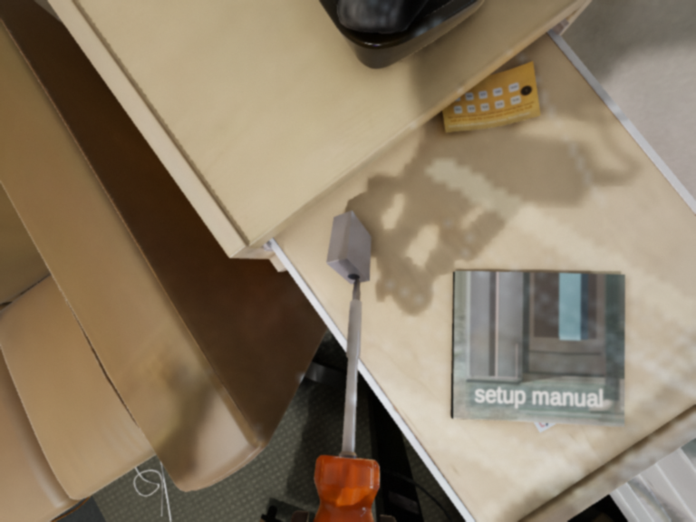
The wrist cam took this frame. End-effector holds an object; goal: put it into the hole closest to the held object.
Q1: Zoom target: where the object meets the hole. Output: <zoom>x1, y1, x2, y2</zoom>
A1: <zoom>310, 230, 410, 330</zoom>
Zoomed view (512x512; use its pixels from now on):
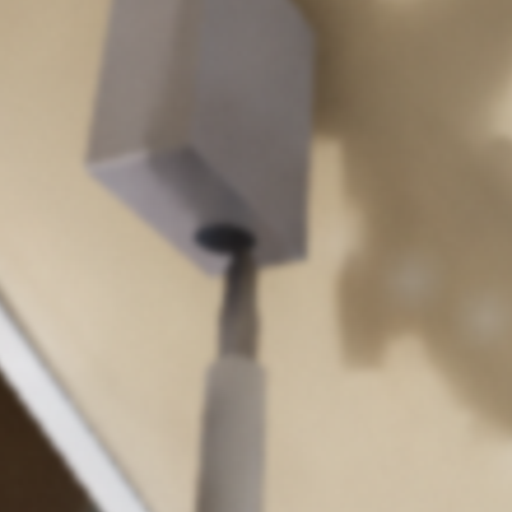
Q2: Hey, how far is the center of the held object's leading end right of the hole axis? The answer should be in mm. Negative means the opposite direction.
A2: 2.9
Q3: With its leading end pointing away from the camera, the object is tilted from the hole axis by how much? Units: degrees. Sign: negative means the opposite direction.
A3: 9
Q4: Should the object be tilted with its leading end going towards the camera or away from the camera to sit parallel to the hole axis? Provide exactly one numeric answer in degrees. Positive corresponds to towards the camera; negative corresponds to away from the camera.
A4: 9
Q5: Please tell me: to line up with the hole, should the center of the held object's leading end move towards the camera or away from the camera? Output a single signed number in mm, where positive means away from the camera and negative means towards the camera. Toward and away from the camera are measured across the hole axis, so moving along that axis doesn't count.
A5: -0.3
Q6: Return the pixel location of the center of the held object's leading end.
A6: (242, 250)
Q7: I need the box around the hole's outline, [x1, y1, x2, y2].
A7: [193, 224, 256, 254]
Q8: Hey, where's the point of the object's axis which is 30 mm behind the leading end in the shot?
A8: (234, 424)
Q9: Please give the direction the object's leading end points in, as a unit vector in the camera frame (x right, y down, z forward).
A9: [0.07, -0.74, 0.66]
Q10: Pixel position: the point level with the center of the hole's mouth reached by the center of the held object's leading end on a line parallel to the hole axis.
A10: (243, 242)
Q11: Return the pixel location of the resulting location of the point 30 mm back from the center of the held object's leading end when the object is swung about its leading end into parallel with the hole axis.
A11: (229, 438)
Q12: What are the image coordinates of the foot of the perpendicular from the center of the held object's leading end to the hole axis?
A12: (224, 248)
